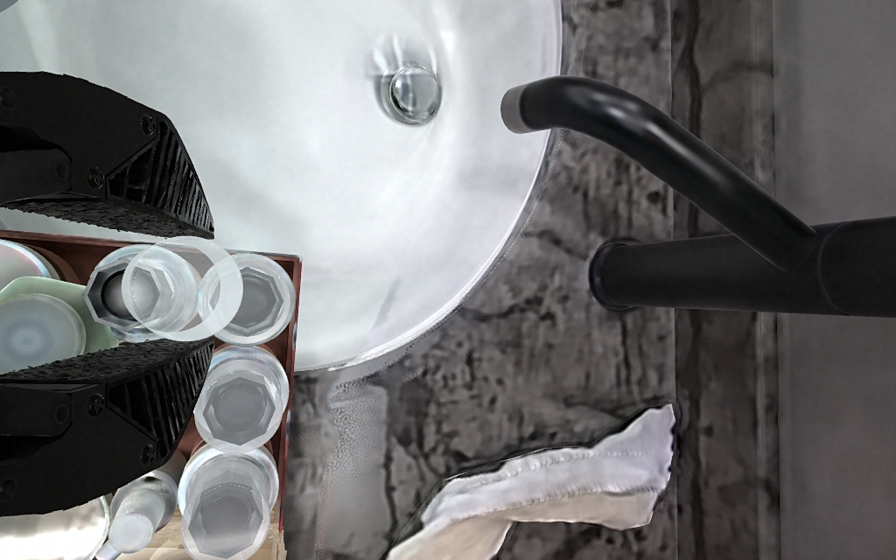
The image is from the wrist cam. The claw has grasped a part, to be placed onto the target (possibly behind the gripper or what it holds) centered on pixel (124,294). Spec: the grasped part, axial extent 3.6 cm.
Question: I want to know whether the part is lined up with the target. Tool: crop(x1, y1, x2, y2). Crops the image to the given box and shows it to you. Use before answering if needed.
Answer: crop(0, 150, 340, 490)
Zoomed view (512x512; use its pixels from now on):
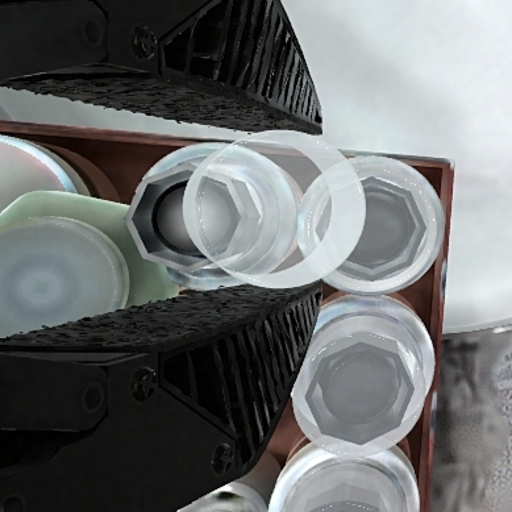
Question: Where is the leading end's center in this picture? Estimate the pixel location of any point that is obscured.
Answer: (260, 207)
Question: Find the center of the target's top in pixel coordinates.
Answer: (187, 218)
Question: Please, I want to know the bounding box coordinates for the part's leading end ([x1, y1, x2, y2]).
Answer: [183, 139, 331, 274]
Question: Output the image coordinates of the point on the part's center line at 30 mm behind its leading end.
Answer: (280, 208)
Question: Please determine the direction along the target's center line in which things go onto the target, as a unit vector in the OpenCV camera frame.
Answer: [-0.33, 0.01, 0.95]
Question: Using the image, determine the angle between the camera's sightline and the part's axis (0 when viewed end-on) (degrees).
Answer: 7 degrees
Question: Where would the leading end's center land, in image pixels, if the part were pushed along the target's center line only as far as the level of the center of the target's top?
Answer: (266, 207)
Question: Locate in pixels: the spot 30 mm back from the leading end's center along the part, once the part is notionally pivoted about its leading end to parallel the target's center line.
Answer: (241, 206)
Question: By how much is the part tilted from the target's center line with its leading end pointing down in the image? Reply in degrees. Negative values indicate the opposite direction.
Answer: -1
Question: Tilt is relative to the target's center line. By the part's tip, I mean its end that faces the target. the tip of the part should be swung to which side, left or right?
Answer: right
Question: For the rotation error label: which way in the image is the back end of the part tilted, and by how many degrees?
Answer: Right, 13°
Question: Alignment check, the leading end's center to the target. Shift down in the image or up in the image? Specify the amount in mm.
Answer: Down, 2.7 mm
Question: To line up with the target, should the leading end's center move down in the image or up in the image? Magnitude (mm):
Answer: Down, 2.7 mm
